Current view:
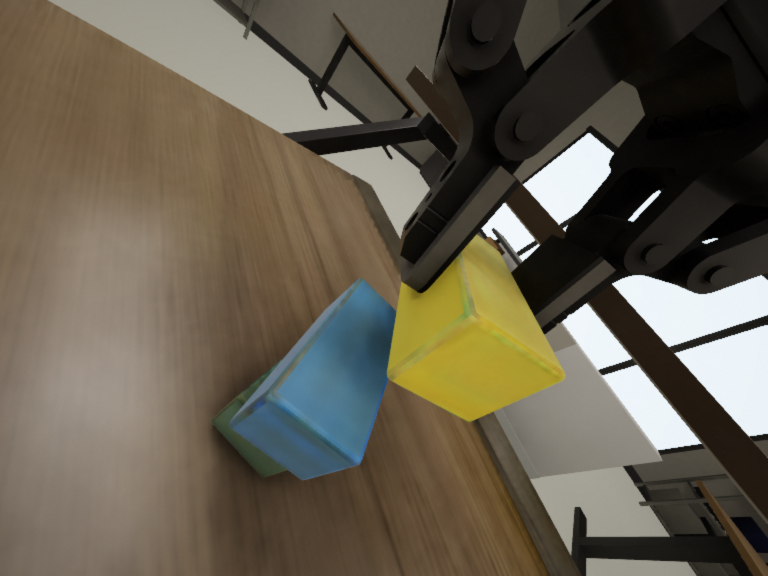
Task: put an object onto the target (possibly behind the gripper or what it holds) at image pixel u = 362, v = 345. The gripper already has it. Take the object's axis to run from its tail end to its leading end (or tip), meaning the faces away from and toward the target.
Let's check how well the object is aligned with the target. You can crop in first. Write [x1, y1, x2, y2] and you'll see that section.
[160, 160, 550, 550]
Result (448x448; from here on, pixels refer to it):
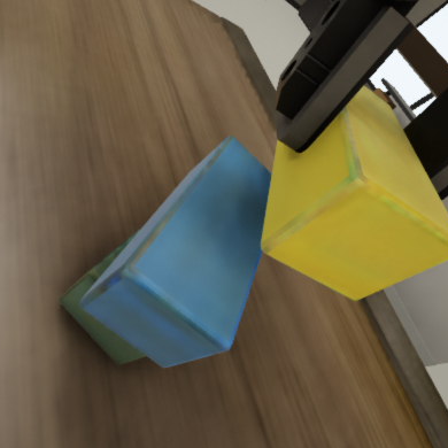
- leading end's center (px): x=308, y=187
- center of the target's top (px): x=232, y=212
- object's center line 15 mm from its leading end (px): x=342, y=159
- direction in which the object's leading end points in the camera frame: [-0.55, 0.63, 0.54]
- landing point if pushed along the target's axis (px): x=276, y=207
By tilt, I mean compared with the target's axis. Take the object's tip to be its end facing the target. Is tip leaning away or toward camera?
away
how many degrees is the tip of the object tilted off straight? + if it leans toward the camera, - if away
-3.9°
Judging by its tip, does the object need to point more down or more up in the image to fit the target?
up
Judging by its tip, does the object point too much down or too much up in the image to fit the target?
down
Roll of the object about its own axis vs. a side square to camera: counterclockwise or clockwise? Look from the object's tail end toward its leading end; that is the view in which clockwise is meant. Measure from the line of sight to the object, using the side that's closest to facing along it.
counterclockwise
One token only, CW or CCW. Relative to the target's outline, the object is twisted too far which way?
CCW
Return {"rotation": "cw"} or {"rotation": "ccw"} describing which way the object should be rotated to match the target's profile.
{"rotation": "cw"}
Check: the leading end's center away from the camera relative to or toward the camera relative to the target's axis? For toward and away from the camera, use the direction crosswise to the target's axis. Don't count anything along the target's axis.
away
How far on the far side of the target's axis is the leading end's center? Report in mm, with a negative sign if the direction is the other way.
+19.9
